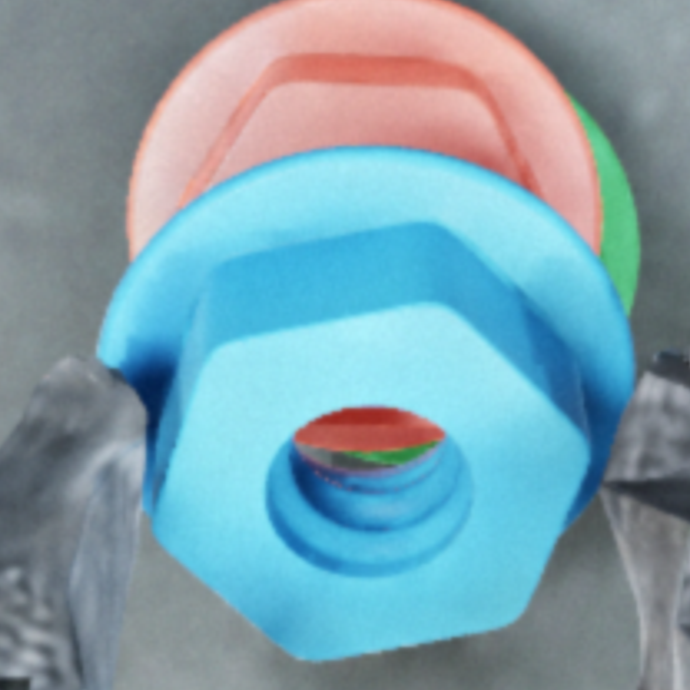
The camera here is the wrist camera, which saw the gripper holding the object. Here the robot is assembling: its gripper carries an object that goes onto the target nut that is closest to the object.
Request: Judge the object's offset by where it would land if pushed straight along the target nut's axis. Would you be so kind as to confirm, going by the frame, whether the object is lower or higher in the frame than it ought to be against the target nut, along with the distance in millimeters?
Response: Lower, 5.9 mm
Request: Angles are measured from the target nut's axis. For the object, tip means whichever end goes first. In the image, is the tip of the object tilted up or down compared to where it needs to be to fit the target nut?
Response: up
